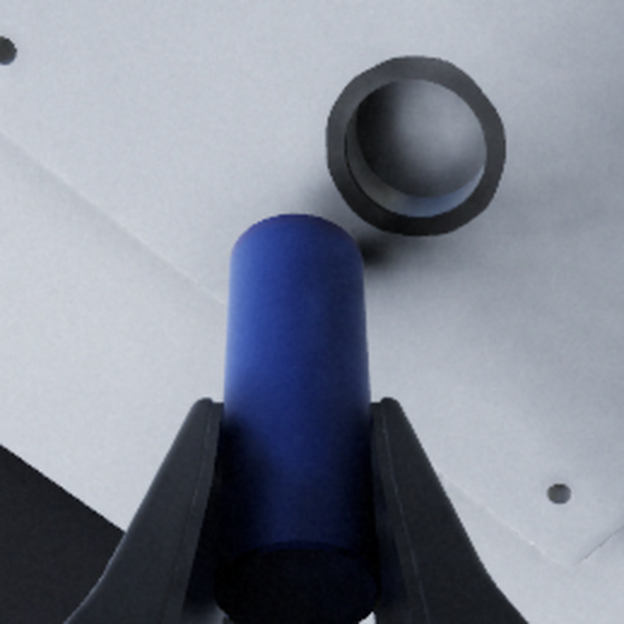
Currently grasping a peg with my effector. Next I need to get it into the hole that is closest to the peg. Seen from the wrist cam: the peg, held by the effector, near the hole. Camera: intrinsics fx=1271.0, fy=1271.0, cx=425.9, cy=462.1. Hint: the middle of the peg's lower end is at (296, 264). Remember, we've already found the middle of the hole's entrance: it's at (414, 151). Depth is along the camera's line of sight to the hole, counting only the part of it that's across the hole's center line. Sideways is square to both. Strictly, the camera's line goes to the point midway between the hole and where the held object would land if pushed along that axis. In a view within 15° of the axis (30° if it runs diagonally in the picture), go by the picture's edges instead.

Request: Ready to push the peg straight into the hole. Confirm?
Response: No. Swing the peg's back end 18° left and 10° to the near side, pivoting on its leading end. Move the peg 6.5 mm right and 16.9 mm to the near side. Then push it straight in.
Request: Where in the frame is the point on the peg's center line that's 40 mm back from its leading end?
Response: (298, 522)
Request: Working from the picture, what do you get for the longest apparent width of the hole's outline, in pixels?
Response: 144 px
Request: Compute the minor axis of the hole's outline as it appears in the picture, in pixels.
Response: 137 px
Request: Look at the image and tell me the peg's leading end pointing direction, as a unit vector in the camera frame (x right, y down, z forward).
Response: [-0.07, -0.75, 0.66]
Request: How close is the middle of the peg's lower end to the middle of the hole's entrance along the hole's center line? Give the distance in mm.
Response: 7.6 mm
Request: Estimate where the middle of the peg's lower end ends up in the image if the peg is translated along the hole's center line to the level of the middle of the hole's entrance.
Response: (309, 241)
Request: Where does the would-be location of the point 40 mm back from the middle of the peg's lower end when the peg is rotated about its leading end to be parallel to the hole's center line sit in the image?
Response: (204, 430)
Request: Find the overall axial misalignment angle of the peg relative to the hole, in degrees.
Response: 20°
